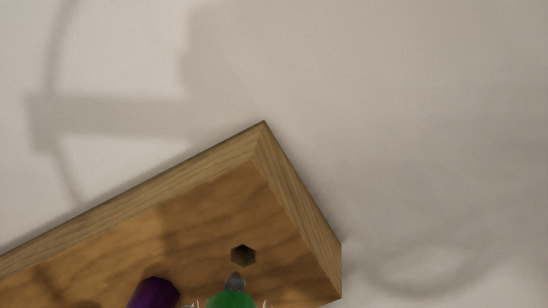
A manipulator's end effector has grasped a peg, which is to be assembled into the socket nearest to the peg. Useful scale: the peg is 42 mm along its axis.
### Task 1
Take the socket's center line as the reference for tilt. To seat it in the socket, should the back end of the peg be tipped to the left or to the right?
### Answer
left

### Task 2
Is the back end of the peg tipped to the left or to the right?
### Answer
right

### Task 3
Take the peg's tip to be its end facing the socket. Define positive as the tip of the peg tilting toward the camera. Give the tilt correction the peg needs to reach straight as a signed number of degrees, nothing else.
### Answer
9

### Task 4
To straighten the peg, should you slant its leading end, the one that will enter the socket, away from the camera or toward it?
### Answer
toward

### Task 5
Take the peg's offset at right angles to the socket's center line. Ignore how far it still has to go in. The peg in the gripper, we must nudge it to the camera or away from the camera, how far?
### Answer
Away from the camera, 2.9 mm.

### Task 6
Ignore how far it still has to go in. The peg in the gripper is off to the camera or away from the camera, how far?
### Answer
To the camera, 2.9 mm.
